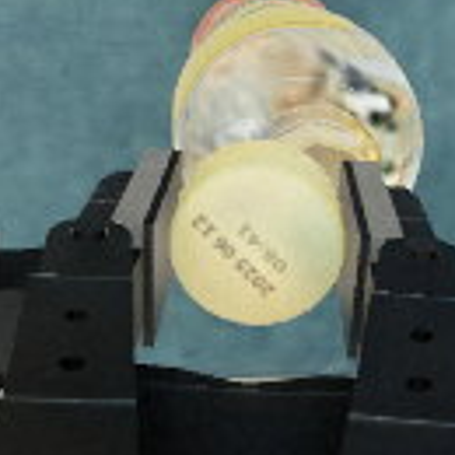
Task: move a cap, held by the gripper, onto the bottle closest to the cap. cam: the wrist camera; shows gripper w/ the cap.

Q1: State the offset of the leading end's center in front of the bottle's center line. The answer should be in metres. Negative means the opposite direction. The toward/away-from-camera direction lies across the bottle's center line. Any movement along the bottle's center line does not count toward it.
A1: 0.004
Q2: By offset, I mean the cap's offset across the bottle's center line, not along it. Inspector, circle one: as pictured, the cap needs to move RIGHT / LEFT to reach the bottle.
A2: Right
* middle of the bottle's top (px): [320, 194]
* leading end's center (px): [258, 218]
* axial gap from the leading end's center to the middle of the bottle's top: 0.016 m
